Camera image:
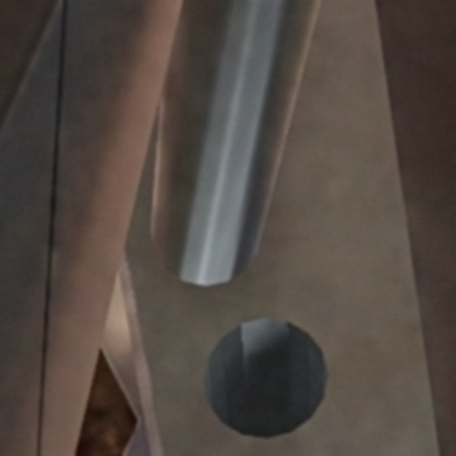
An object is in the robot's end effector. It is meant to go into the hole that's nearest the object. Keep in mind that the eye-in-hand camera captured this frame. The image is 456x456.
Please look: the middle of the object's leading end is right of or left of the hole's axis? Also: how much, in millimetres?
Left, 4.2 mm
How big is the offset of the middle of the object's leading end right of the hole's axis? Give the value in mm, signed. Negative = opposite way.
-4.2
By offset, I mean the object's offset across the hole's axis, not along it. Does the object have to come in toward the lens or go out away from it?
in
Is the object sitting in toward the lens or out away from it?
out
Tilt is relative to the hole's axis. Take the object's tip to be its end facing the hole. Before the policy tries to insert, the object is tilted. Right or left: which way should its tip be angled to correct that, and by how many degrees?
Right, 6 degrees
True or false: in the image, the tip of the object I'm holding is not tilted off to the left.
False
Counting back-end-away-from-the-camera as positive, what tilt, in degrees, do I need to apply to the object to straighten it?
6 degrees
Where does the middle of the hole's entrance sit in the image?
(265, 376)
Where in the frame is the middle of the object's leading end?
(204, 240)
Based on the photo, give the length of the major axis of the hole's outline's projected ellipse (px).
125 px
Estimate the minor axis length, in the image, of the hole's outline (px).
117 px
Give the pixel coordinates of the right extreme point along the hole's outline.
(328, 370)
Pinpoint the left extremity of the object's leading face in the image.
(149, 243)
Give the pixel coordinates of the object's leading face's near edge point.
(206, 294)
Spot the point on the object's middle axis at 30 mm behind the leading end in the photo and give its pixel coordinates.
(238, 35)
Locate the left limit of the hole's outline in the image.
(203, 383)
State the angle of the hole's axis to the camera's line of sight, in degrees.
27°
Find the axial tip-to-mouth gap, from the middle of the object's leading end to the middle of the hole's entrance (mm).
20.1 mm
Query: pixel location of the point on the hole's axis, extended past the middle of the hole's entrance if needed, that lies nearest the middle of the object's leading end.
(260, 248)
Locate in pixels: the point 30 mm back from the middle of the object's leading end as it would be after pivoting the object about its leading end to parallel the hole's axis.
(185, 0)
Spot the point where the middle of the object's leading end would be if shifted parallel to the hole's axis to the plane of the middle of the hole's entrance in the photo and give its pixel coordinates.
(214, 369)
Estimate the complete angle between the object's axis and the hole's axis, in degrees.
9°
